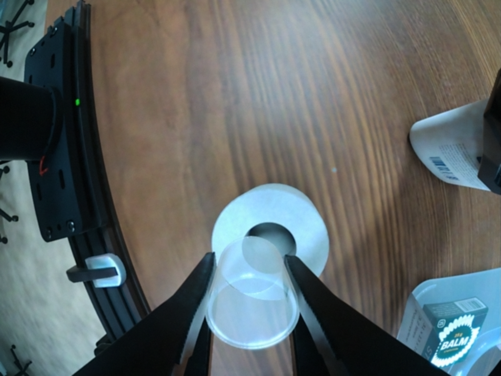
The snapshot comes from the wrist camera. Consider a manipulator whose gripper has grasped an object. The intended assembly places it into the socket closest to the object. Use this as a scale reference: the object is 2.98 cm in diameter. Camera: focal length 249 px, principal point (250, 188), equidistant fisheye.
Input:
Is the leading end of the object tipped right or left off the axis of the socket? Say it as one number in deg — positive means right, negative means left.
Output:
-9.1

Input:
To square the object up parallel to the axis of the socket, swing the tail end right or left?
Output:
Left

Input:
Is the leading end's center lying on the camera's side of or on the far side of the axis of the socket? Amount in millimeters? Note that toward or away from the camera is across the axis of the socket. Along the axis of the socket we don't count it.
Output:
Far side, 2.3 mm

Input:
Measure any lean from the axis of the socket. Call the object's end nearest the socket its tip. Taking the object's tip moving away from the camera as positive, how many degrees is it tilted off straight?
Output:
3.9°

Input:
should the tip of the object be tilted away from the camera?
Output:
no

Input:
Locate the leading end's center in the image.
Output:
(250, 266)

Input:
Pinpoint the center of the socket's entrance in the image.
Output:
(269, 248)

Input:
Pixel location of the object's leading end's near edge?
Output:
(260, 237)

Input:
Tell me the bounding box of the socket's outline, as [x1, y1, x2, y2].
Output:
[241, 222, 296, 273]

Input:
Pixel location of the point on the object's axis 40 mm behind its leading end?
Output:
(252, 312)

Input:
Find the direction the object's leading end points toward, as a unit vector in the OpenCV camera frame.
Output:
[-0.01, -0.07, 1.00]

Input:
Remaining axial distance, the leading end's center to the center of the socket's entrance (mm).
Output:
25.5 mm

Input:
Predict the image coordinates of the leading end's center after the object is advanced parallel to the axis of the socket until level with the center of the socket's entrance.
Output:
(258, 249)

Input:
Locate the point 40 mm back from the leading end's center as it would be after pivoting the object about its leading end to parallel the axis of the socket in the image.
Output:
(230, 313)

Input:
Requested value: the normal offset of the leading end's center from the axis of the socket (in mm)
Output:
6.1 mm
